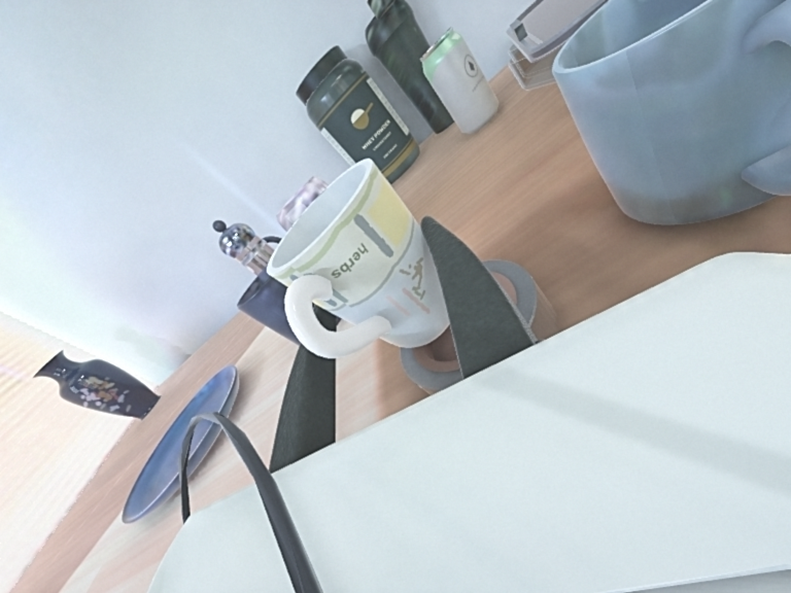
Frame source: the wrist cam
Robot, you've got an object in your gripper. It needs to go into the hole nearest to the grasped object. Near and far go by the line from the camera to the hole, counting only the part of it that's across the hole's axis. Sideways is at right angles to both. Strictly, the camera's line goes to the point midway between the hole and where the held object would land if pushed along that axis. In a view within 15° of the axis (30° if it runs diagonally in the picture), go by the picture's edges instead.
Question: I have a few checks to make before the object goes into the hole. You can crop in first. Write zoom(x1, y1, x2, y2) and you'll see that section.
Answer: zoom(260, 120, 540, 400)
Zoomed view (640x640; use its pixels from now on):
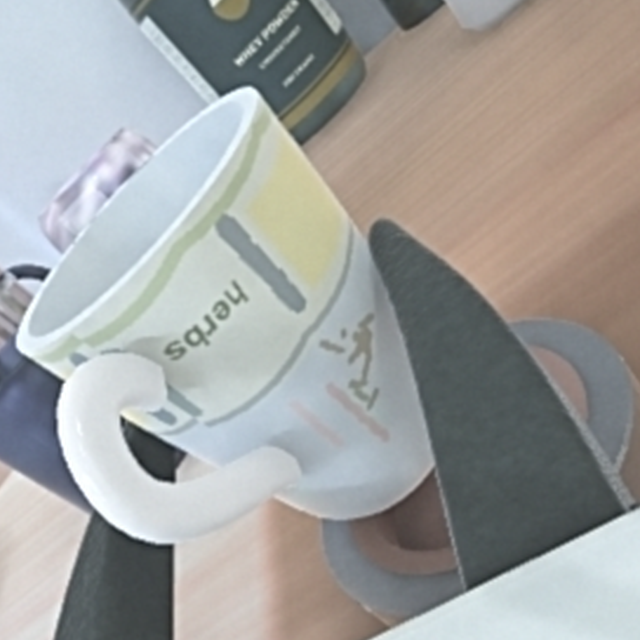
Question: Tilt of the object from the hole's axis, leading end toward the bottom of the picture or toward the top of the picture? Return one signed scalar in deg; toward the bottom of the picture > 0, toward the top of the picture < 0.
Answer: -1
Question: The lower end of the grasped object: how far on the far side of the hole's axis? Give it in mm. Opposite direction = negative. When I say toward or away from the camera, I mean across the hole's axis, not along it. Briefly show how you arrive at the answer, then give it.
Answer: Leading end at (379, 443), hole at (454, 450)
Gap along the axis ≈ 4.4 mm
Pushed straight in, it lands at (388, 453)
Its miss has a component of 43.9 px further from the camera
Scale that way ≈ 2.28 px/mm
Offset = 43.9 / 2.28 = 19.3 mm
Answer: +19.3
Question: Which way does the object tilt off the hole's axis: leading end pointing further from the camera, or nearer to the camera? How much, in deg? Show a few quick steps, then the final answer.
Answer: Leading end at (379, 443)
50 mm back along its center line: (254, 329)
If it were straight, that would be at (253, 323)
The difference has a component of 4.6 px nearer to the camera
At about 1.42 px/mm, that's 4.6 / 1.42 = 3.2 mm
Its tail end leans asin(3.2 / 50) = 4° that way, so its leading end points further from the camera
Answer: Further, 4 degrees
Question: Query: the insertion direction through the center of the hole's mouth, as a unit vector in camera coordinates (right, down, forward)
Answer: [0.65, 0.61, 0.46]
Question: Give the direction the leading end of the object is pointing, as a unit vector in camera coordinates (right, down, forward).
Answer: [0.64, 0.57, 0.51]
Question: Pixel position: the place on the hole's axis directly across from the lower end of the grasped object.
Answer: (444, 440)
